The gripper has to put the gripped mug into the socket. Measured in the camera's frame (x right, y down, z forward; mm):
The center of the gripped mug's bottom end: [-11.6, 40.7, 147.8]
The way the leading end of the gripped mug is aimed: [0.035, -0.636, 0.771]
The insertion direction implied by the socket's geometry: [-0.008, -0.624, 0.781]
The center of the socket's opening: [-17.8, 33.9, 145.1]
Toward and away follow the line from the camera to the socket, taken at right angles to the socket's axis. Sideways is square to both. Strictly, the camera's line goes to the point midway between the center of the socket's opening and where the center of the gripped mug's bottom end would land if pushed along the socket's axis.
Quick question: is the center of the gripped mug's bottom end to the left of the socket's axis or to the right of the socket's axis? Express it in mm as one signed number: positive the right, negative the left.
6.9
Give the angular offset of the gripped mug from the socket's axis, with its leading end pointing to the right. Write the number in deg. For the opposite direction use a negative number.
2
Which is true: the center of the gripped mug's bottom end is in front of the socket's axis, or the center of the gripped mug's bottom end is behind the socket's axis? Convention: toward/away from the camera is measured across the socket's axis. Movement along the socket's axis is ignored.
Behind
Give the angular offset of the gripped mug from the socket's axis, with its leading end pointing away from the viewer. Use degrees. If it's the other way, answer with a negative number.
-1
